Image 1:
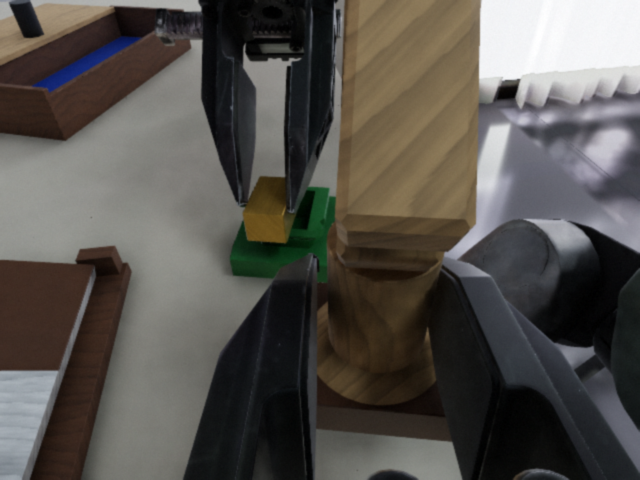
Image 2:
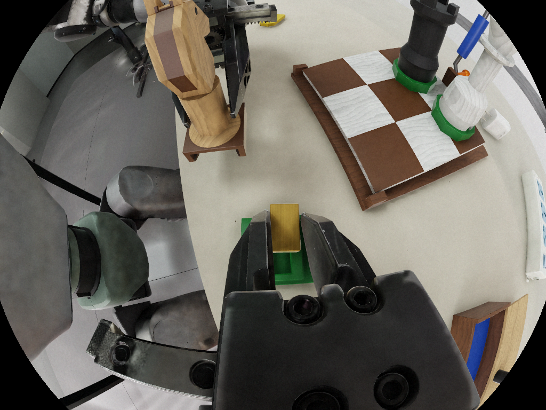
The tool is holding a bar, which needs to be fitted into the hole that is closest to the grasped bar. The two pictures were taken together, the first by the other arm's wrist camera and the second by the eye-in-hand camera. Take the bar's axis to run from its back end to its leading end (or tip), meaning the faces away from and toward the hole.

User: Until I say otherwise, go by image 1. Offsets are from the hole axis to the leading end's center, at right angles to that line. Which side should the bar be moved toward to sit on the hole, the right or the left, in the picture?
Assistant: right
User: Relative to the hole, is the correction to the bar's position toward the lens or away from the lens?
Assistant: Away from the lens
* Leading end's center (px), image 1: (274, 222)
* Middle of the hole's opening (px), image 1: (291, 208)
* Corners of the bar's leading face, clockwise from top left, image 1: (263, 202), (299, 204), (286, 244), (246, 241)
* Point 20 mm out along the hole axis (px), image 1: (288, 168)
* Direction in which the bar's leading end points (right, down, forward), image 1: [0.04, 0.76, 0.65]
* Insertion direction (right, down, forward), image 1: [0.02, 0.75, 0.67]
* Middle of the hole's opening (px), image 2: (276, 252)
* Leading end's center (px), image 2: (283, 230)
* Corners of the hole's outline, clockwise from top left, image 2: (260, 230), (289, 229), (292, 274), (262, 276)
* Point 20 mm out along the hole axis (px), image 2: (276, 250)
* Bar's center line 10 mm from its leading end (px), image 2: (284, 228)
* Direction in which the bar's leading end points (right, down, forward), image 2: [0.00, 0.27, 0.96]
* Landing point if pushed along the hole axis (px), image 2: (283, 231)
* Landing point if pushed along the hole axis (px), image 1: (274, 226)
